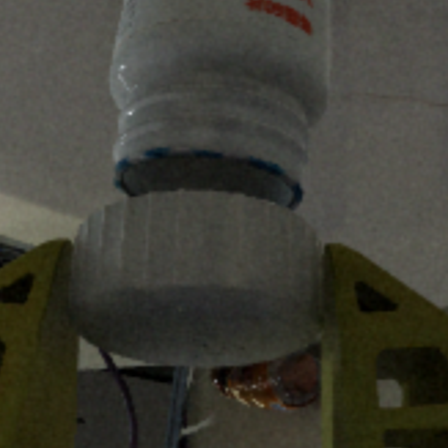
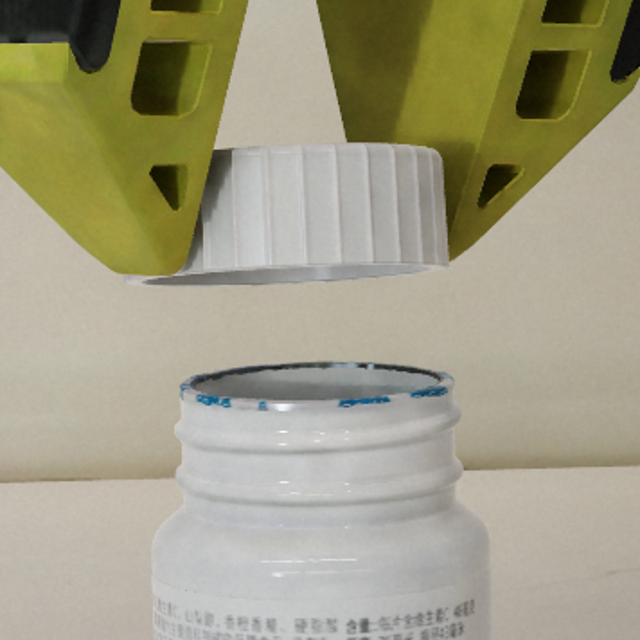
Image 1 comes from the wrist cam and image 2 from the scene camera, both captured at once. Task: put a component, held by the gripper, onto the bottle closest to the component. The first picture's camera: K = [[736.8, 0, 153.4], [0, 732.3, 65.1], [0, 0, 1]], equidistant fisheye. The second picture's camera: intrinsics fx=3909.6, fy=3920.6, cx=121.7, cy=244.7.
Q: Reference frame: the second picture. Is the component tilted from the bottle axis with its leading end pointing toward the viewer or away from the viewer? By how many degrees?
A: Toward, 10.2 degrees

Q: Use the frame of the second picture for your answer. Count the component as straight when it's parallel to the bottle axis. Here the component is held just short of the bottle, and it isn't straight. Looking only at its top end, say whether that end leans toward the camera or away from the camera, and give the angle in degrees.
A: Away from the camera, 10.2°

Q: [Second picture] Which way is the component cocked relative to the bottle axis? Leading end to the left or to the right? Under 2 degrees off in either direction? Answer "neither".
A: neither

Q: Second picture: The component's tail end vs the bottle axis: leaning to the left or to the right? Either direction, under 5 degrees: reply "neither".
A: neither

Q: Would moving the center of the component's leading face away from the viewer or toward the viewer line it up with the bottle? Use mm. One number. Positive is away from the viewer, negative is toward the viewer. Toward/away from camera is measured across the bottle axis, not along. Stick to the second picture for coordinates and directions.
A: -5

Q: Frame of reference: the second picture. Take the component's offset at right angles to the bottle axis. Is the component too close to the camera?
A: No.
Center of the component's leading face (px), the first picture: (197, 250)
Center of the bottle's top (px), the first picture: (207, 193)
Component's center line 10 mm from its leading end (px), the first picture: (195, 304)
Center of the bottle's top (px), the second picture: (317, 380)
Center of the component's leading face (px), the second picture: (286, 276)
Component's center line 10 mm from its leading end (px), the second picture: (282, 198)
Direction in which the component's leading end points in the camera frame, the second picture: [0.05, 1.00, -0.06]
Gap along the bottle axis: 13 mm
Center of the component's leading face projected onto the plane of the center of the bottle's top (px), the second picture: (288, 375)
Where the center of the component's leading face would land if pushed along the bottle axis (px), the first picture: (206, 181)

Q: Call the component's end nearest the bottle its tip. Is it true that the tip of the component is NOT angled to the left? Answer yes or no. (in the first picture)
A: no

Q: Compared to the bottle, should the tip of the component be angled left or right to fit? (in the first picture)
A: Right.
